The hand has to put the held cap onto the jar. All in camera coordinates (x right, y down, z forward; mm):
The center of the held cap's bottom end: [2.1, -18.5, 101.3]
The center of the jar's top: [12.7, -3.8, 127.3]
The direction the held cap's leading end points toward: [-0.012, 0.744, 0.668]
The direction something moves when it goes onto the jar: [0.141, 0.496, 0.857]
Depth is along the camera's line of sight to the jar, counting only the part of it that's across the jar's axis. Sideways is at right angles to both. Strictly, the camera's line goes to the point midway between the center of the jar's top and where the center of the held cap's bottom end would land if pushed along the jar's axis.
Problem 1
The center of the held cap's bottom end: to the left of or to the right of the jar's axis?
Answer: Left

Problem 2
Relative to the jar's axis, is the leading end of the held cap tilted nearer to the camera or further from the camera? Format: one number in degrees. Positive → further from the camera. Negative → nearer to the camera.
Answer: -17

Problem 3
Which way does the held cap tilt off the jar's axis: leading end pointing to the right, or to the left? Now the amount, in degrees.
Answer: Left, 10°
